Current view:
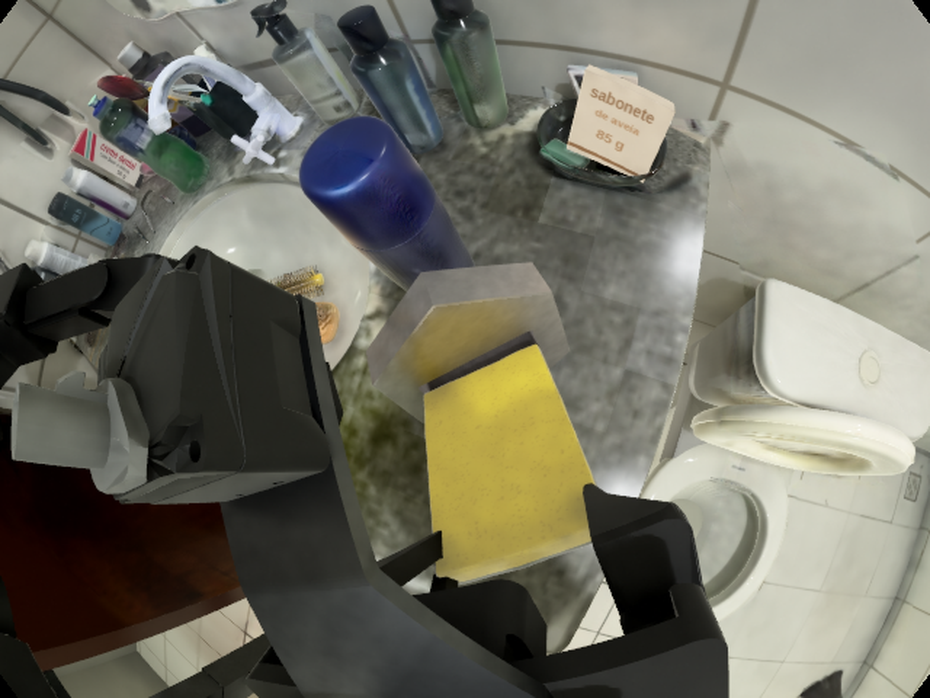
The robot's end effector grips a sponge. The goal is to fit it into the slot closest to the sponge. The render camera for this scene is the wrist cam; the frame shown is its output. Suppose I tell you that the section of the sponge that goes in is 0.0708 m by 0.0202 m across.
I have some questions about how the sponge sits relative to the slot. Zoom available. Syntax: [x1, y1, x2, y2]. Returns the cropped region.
[290, 200, 690, 600]
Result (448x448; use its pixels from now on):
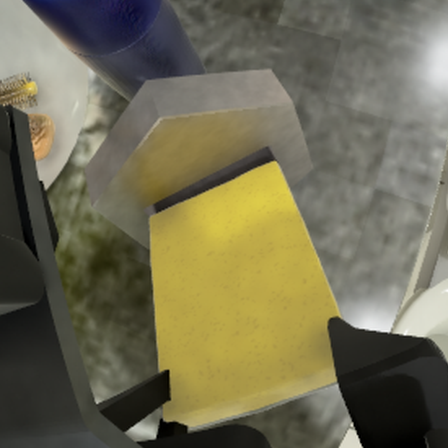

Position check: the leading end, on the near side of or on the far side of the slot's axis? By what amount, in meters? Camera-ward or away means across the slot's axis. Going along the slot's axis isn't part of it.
far side, 0.0016 m

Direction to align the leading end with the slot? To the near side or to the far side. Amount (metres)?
near side, 0.0016 m

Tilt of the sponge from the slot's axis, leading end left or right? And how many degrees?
right, 6.4°

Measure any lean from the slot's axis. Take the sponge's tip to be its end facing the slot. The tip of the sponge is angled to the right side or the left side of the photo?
It is angled to the right side.

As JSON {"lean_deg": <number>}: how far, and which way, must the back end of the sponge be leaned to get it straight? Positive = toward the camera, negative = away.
{"lean_deg": -15.8}

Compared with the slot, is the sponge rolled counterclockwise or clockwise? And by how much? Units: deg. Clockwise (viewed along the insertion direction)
counterclockwise, 1.2°

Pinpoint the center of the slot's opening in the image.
(212, 187)

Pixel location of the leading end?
(217, 199)

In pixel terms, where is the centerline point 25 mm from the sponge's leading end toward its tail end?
(226, 236)

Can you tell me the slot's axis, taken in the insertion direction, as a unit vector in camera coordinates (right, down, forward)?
[-0.30, -0.74, 0.60]

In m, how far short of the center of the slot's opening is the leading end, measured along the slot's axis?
0.0073 m

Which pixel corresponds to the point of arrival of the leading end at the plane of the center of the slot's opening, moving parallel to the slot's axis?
(213, 188)

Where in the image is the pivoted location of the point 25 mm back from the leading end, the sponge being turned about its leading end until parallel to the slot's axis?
(235, 241)
